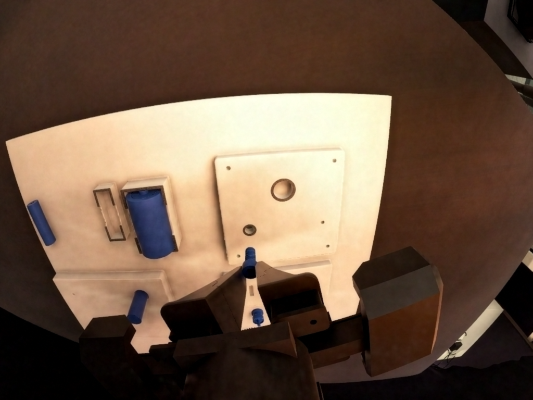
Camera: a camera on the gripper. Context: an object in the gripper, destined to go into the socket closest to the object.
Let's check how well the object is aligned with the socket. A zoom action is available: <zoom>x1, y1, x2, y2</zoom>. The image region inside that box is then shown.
<zoom>190, 200, 290, 300</zoom>
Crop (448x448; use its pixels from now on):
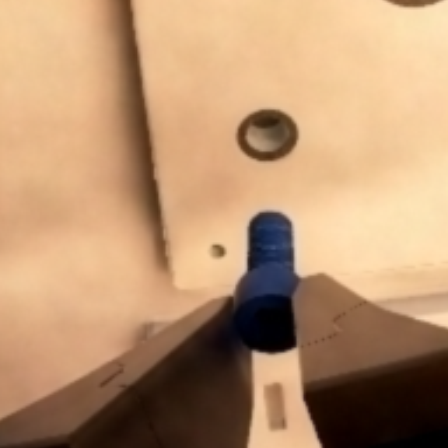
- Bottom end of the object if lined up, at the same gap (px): (279, 237)
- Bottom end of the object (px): (270, 227)
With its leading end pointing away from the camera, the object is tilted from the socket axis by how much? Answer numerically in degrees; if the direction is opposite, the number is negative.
3
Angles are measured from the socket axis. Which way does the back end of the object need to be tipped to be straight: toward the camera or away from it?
The back end needs to be tipped away from the camera.
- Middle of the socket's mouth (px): (267, 135)
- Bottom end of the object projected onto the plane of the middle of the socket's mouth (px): (259, 126)
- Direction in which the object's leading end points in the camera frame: [-0.05, -0.40, 0.91]
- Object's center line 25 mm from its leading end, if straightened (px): (280, 318)
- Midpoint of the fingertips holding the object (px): (282, 302)
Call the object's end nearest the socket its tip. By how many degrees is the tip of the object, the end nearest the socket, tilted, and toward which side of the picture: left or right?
4° to the right
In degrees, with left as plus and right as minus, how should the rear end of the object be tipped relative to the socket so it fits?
-4°
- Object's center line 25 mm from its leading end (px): (270, 313)
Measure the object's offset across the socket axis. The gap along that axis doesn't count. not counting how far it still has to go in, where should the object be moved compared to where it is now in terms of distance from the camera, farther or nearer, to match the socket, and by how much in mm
farther, 2.5 mm
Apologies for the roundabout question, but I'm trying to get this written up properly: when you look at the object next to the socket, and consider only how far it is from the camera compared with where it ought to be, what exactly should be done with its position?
Move it farther from the camera
